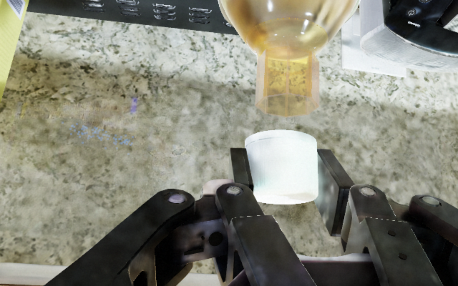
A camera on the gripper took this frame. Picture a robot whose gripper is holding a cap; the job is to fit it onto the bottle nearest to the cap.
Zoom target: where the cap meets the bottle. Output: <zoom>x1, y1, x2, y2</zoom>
<zoom>190, 60, 360, 230</zoom>
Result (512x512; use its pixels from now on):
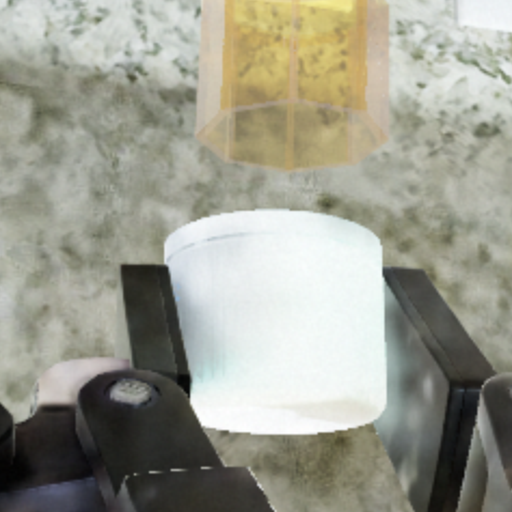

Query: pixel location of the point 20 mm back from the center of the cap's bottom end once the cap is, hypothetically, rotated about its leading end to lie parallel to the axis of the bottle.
[268, 382]

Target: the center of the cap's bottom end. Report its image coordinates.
[271, 249]

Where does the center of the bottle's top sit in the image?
[290, 139]

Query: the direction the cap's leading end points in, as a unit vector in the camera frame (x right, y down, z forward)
[0.06, -0.93, 0.36]

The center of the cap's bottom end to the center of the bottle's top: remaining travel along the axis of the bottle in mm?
12.6 mm

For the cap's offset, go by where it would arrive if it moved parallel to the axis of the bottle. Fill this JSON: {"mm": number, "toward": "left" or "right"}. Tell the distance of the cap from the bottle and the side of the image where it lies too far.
{"mm": 2.5, "toward": "left"}

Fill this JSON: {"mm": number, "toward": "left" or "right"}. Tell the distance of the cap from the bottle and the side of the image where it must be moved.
{"mm": 2.5, "toward": "right"}

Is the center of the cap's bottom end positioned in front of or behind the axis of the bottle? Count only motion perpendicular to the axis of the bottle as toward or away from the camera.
Behind

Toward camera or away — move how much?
12.1 mm toward the camera.

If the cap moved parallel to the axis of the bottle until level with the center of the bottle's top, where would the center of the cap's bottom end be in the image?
[272, 170]

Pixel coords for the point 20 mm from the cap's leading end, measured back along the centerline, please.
[269, 380]

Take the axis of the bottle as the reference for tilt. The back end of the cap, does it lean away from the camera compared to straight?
No

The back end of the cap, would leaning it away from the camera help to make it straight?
Yes

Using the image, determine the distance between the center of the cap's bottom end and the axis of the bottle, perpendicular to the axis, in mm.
12.3 mm
